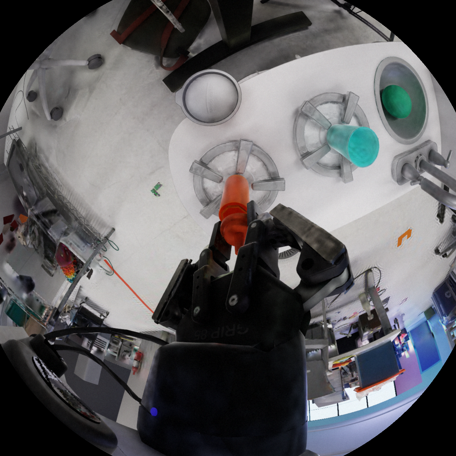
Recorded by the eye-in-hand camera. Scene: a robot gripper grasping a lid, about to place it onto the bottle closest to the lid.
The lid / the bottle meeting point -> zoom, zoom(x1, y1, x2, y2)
zoom(190, 170, 290, 270)
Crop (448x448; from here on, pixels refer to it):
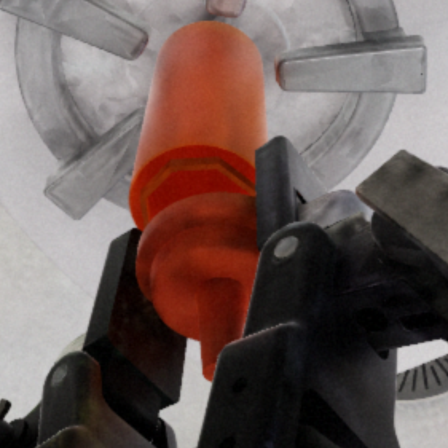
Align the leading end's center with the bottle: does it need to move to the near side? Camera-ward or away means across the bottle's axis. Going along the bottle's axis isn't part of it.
No
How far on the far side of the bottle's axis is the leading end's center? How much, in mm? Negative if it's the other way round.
-7.5
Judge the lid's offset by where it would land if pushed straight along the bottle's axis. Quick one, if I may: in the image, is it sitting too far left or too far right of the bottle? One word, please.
right
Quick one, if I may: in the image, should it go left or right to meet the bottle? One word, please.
left
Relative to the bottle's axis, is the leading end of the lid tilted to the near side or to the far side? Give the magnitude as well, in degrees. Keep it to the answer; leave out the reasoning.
4° to the near side
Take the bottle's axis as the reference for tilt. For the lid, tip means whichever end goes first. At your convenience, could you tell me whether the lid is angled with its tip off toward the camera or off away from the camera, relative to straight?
Toward
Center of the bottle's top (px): (199, 214)
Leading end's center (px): (222, 258)
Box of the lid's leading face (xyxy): [138, 188, 307, 318]
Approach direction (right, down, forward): [0.06, -0.60, 0.80]
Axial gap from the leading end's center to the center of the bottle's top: 27.0 mm
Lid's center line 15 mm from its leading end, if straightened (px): (221, 305)
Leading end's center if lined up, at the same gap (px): (195, 285)
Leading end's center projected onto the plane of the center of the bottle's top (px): (223, 189)
